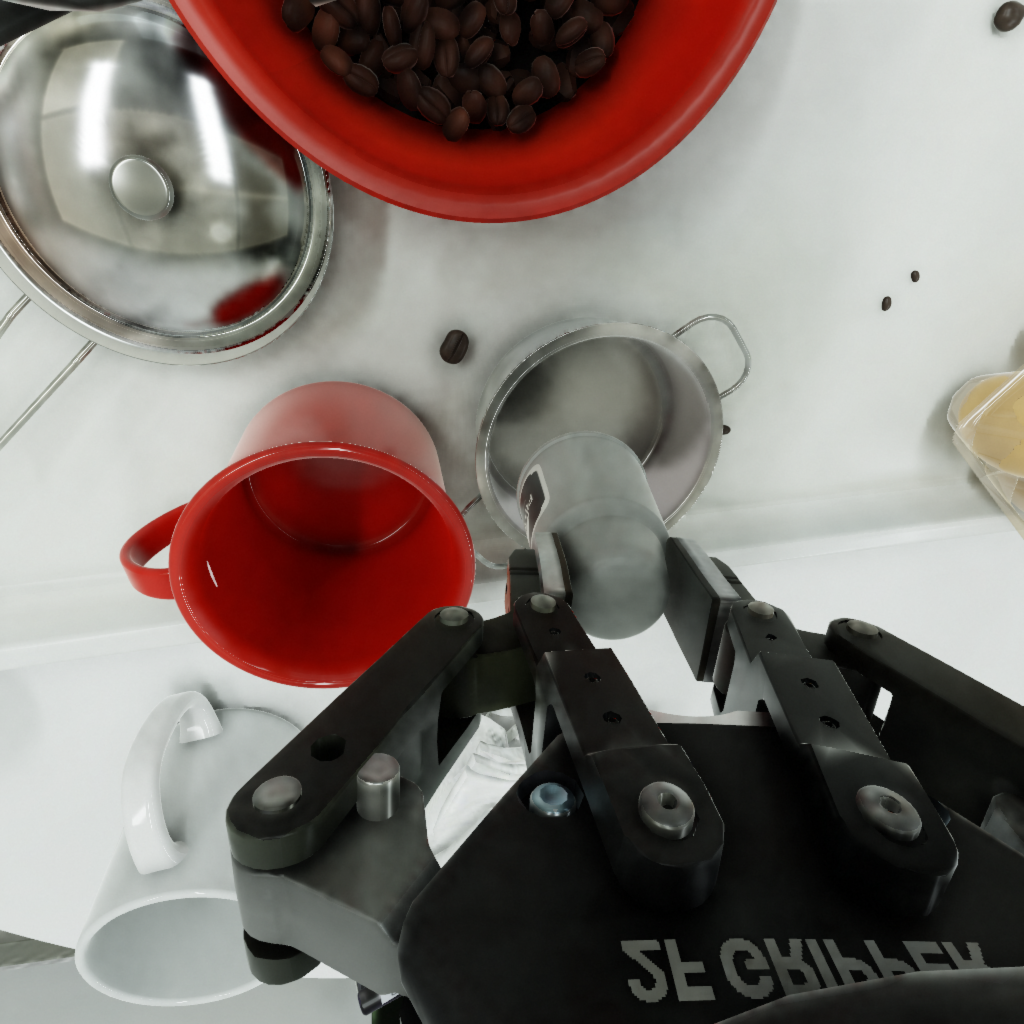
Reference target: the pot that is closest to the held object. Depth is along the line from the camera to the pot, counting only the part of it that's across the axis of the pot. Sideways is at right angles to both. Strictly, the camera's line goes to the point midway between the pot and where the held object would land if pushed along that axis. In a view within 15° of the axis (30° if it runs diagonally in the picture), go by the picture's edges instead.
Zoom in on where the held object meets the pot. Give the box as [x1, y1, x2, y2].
[320, 240, 810, 730]
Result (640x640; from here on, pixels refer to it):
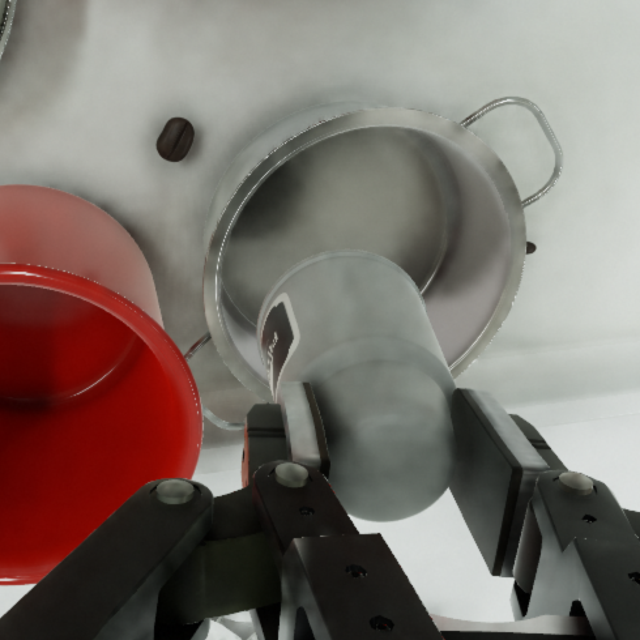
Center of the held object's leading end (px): (341, 330)
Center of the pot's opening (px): (368, 280)
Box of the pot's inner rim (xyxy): [217, 123, 513, 410]
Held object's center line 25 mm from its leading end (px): (354, 369)
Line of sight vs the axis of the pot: 31°
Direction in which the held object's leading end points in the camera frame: [-0.03, -0.42, 0.91]
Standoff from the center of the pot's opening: 17.0 mm
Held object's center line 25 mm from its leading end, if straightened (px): (370, 375)
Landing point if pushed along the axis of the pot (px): (324, 304)
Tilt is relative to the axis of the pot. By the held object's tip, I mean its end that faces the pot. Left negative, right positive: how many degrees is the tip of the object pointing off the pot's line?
5°
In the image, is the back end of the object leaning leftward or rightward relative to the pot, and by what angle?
Leftward, 5°
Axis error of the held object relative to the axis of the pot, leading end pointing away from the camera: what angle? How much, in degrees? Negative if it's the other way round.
+9
